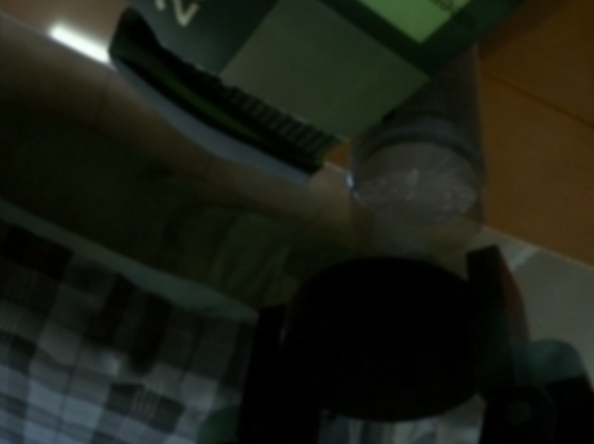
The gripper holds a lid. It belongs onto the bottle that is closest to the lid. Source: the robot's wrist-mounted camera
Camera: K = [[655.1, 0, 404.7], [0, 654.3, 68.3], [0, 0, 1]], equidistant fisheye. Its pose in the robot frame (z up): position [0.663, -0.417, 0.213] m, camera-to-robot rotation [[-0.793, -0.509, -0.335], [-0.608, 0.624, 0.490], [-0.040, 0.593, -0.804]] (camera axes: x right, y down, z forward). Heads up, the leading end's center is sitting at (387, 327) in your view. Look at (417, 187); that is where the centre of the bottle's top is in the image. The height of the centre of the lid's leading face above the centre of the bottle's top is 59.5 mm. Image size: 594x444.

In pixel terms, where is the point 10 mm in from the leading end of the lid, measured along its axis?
(386, 362)
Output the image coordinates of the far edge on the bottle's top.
(414, 226)
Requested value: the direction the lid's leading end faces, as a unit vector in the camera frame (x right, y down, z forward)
[0.00, -0.47, 0.88]
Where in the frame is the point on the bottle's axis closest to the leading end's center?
(410, 363)
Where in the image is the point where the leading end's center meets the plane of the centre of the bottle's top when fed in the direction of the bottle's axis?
(399, 145)
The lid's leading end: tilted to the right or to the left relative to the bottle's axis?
left
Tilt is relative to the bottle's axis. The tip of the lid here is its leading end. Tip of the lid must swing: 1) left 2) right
2
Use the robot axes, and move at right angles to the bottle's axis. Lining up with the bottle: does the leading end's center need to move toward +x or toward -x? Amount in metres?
-x, 0.015 m
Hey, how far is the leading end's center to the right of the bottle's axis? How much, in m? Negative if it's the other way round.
-0.006
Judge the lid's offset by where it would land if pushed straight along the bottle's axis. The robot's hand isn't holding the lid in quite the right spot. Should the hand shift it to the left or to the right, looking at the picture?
It should shift it to the right.
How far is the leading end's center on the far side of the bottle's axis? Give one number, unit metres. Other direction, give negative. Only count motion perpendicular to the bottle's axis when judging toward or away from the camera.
-0.017
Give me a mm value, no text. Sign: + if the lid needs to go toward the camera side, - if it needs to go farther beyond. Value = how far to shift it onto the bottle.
-17
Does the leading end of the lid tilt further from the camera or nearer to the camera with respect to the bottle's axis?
further
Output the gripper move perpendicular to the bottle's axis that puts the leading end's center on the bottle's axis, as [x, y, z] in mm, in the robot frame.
[-14.6, 10.5, 0.0]
